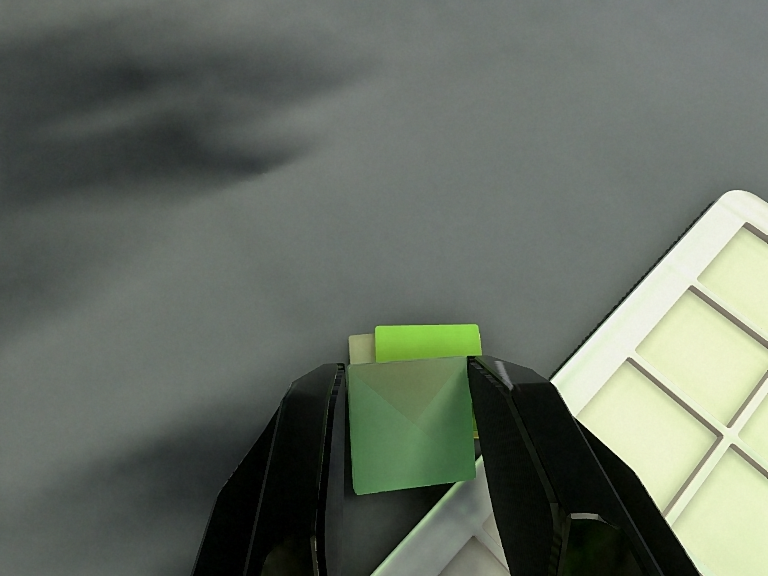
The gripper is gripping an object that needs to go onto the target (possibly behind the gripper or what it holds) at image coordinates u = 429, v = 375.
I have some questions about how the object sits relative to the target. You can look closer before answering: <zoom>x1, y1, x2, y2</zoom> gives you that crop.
<zoom>260, 186, 650, 576</zoom>
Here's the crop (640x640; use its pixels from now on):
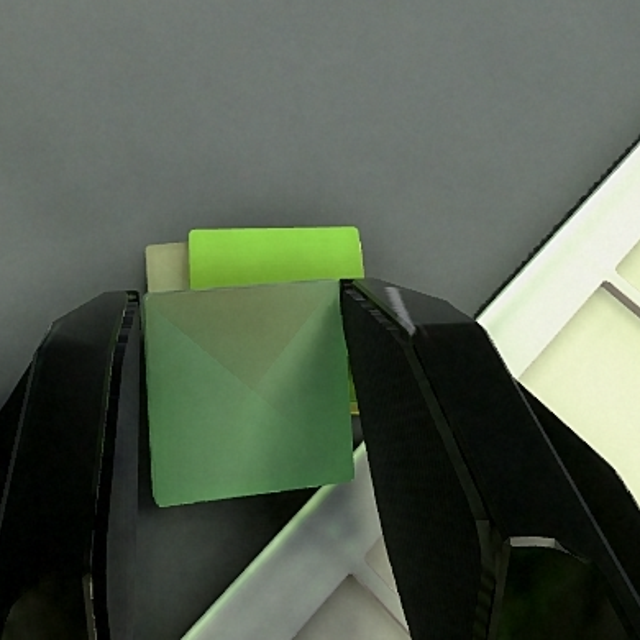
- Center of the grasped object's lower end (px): [246, 385]
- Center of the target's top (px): [278, 310]
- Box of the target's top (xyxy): [187, 225, 378, 405]
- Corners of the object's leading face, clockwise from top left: [141, 292], [334, 277], [346, 474], [152, 499]
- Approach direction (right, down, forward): [-0.01, 0.42, 0.91]
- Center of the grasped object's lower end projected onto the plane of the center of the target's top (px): [242, 396]

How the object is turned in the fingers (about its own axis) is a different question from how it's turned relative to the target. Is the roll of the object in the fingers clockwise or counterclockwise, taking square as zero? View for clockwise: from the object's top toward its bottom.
Counterclockwise

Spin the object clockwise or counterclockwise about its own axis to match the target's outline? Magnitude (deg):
Clockwise, 4 degrees

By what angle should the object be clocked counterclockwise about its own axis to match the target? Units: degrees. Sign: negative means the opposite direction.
-4

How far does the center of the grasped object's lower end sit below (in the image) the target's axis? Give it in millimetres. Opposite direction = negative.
12

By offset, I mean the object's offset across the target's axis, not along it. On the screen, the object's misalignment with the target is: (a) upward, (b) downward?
(b) downward

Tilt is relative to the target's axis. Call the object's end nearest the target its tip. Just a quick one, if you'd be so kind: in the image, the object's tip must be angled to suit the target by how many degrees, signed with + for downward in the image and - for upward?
+21°

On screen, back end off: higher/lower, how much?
Lower, 21°

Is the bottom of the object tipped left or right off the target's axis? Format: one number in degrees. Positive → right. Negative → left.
-11

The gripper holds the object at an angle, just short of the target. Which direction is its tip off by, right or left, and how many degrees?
Left, 11 degrees
